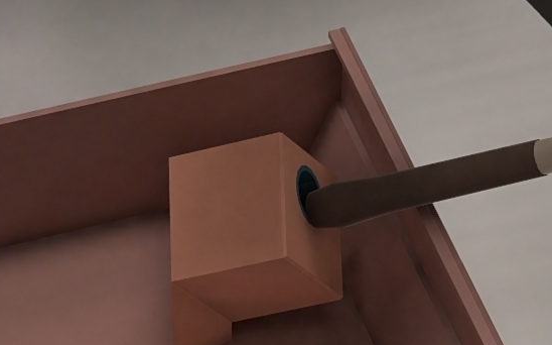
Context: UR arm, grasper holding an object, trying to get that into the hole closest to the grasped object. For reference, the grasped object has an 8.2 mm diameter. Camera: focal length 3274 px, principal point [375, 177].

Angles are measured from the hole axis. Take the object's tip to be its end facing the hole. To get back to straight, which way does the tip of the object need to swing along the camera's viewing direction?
Toward the camera

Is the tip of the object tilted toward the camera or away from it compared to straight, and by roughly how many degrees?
Away from the camera, 4°

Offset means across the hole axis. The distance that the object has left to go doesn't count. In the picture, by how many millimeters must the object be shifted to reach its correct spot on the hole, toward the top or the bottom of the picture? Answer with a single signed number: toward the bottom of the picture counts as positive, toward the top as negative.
-3 mm

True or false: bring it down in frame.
False

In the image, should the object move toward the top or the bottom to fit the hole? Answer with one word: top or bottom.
top
